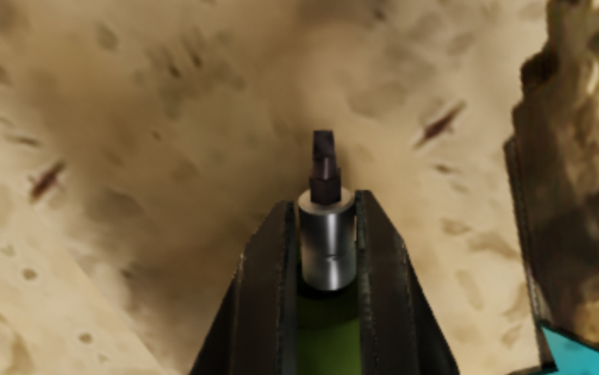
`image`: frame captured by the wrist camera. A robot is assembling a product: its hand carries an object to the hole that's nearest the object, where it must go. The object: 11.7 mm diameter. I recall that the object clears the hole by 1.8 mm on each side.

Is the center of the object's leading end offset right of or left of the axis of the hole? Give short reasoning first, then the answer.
Leading end at (329, 274), hole at (321, 276)
Gap along the axis ≈ 2.9 mm
Pushed straight in, it lands at (330, 285)
Its miss has a component of 7.7 px right
Scale that way ≈ 4.44 px/mm
Offset = 7.7 / 4.44 = 1.7 mm
Answer: right
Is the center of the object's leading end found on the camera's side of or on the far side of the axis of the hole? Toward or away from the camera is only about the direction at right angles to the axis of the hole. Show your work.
Leading end at (329, 274), hole at (321, 276)
Gap along the axis ≈ 2.9 mm
Pushed straight in, it lands at (330, 285)
Its miss has a component of 9.0 px towards the camera
Scale that way ≈ 2.91 px/mm
Offset = 9.0 / 2.91 = 3.1 mm
Answer: camera's side
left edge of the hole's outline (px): (287, 279)
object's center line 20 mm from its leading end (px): (326, 195)
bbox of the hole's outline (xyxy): [288, 255, 355, 299]
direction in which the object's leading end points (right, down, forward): [0.02, 0.93, 0.35]
